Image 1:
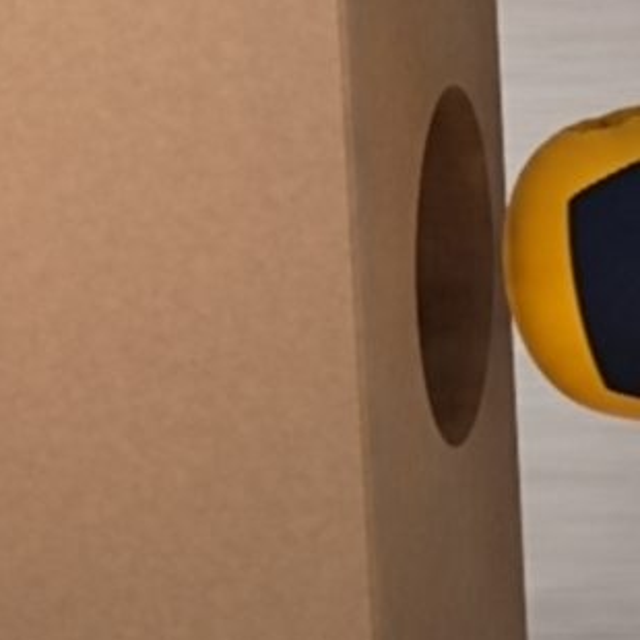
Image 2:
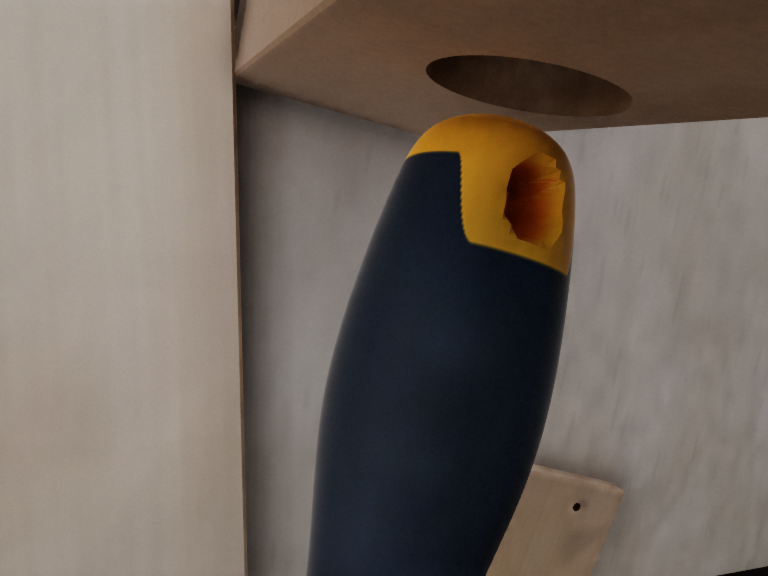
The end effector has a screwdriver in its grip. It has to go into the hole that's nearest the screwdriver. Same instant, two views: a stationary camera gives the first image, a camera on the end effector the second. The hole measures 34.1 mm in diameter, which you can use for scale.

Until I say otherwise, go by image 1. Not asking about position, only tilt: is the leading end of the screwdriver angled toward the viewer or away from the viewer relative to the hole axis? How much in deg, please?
Away, 8.6°
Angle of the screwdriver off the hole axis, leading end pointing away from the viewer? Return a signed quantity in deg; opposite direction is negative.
8.6
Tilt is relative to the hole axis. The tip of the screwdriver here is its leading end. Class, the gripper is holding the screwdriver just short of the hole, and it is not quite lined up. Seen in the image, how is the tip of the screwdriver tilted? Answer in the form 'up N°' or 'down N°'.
down 7.3°
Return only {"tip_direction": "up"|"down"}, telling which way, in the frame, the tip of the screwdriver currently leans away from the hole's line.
{"tip_direction": "down"}
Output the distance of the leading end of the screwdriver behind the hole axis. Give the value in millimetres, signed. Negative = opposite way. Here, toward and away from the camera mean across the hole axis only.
-2.3
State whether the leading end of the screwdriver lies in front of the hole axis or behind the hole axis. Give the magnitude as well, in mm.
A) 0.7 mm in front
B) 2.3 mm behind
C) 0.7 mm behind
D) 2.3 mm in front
D
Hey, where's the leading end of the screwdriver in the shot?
(521, 279)
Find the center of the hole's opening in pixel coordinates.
(455, 265)
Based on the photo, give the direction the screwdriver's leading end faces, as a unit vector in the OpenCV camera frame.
[-0.87, 0.14, 0.48]
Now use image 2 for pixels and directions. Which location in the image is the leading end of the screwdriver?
(500, 126)
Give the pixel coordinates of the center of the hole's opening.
(525, 89)
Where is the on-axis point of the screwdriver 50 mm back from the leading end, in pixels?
(426, 426)
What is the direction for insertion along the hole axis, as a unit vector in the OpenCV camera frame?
[0.21, -0.97, -0.12]
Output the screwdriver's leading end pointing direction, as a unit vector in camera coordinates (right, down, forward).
[0.25, -0.97, 0.07]
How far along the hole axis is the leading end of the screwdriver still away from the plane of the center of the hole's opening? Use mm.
6.7 mm
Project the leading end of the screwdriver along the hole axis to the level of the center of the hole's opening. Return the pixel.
(510, 85)
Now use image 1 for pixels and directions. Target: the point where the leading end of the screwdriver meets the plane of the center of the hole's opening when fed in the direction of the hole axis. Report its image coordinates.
(450, 279)
